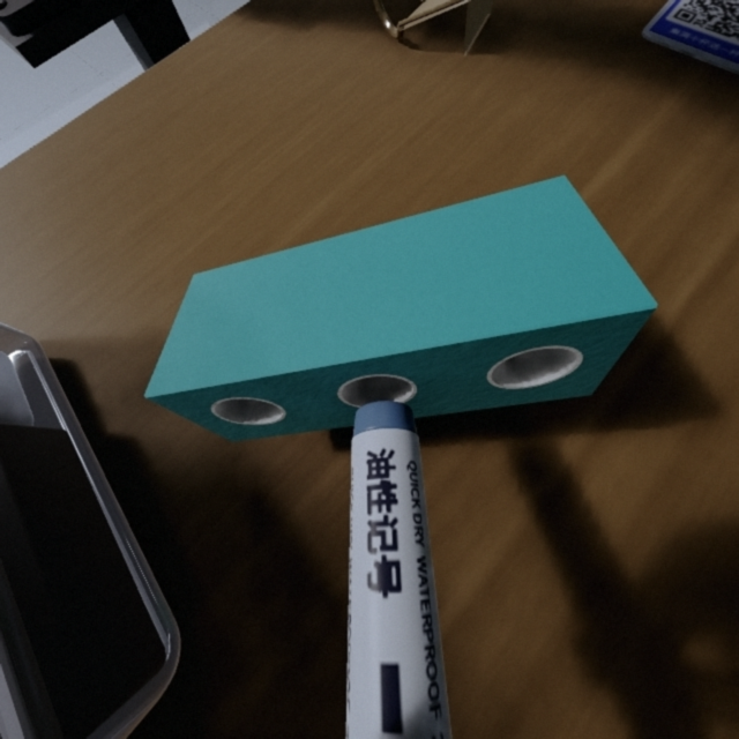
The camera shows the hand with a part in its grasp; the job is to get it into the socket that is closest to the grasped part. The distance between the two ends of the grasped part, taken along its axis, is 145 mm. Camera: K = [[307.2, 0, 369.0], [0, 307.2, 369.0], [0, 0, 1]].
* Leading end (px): (383, 411)
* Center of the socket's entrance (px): (377, 393)
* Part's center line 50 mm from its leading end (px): (396, 660)
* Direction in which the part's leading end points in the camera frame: [-0.02, -0.84, 0.54]
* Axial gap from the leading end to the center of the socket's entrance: 4 mm
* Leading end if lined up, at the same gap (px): (377, 405)
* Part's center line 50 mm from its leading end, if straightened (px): (397, 660)
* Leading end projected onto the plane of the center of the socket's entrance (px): (383, 398)

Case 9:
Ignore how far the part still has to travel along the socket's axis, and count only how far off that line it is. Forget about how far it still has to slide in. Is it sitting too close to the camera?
No

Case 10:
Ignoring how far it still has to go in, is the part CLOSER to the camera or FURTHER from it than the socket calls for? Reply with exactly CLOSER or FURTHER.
FURTHER

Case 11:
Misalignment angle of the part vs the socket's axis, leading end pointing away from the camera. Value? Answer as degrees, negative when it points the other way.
+1

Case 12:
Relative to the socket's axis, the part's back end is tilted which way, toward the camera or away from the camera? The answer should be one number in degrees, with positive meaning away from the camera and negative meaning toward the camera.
-1

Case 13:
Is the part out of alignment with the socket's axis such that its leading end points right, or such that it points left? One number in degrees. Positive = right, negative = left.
0
